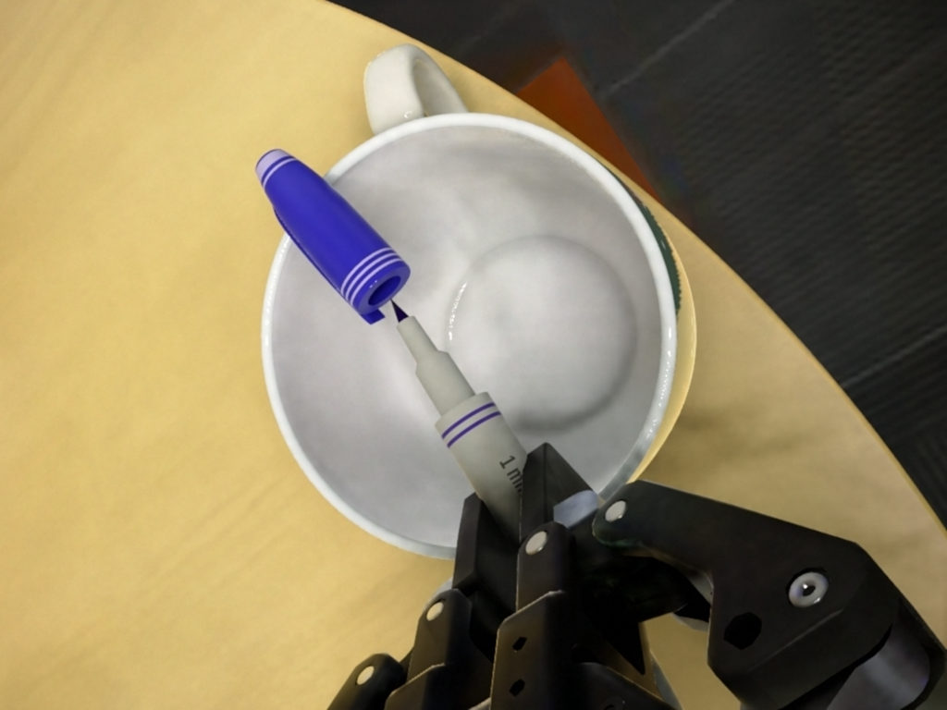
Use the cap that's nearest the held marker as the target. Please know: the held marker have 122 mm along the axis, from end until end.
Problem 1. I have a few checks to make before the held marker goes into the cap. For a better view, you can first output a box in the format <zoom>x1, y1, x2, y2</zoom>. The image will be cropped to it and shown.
<zoom>340, 250, 480, 390</zoom>
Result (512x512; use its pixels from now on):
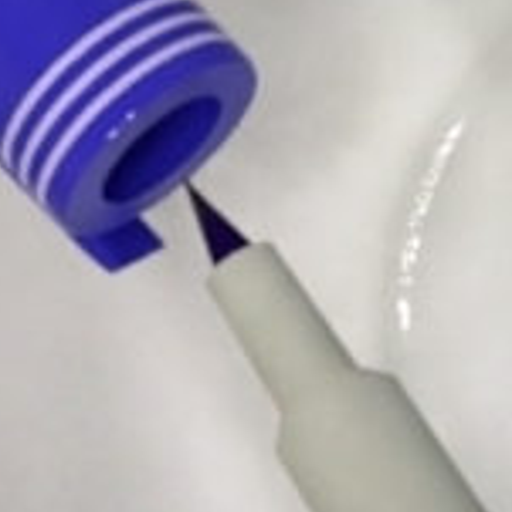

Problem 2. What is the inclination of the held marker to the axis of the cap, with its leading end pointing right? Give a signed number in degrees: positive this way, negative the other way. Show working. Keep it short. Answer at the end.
Leading end at x=180, y=174
20 mm back along its center line: x=329, y=404
If it were straight, that would be at x=364, y=378
The difference has a component of 43.5 px left
At about 14.43 px/mm, that's 43.5 / 14.43 = 3.0 mm
Its back end leans asin(3.0 / 20) = 9° that way, so its leading end points right
So: 9

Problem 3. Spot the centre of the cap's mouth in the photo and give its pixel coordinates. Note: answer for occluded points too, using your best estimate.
x=162, y=149

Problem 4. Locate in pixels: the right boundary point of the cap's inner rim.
x=219, y=98

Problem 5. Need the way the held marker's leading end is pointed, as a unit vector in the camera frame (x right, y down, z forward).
[-0.54, -0.81, 0.22]

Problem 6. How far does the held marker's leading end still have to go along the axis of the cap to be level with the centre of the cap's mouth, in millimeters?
2.8 mm

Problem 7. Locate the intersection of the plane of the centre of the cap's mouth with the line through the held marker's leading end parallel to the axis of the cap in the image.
x=155, y=146
